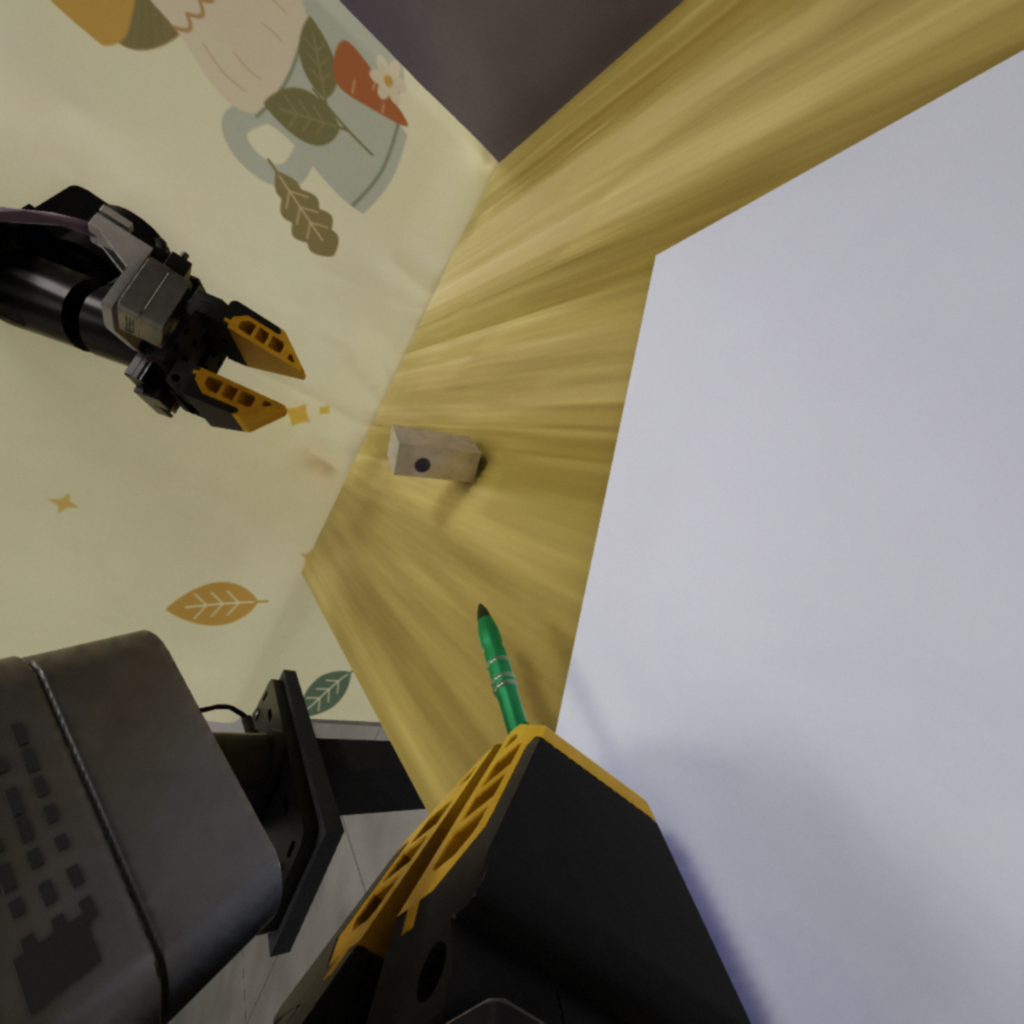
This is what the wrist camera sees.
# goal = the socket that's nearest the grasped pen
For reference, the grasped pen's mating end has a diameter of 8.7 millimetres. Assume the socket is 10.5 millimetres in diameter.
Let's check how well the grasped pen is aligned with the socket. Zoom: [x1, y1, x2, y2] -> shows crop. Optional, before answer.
[320, 380, 610, 670]
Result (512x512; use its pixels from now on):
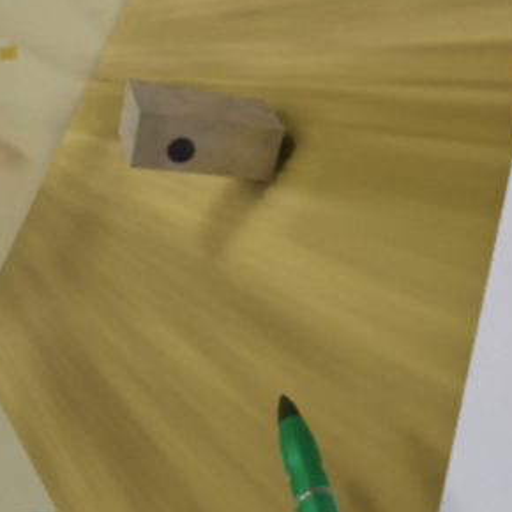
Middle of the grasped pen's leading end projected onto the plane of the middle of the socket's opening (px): [184, 162]
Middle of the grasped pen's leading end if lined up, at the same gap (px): [280, 383]
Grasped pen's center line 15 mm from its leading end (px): [297, 445]
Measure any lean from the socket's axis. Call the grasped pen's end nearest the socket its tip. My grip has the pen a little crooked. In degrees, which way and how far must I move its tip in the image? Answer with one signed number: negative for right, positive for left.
4.5°
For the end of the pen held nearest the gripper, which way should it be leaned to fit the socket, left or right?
right
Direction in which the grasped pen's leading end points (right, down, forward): [-0.29, -0.57, 0.77]
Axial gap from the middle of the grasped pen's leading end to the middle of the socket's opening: 122.7 mm
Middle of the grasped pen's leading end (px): [282, 396]
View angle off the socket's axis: 29.2 deg
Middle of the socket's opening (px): [181, 150]
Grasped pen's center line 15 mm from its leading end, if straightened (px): [302, 443]
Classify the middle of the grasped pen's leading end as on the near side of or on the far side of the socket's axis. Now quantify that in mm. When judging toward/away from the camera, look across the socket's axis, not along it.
4.9 mm to the far side
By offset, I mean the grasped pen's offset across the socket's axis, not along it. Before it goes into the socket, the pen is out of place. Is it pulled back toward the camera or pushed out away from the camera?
Pushed out
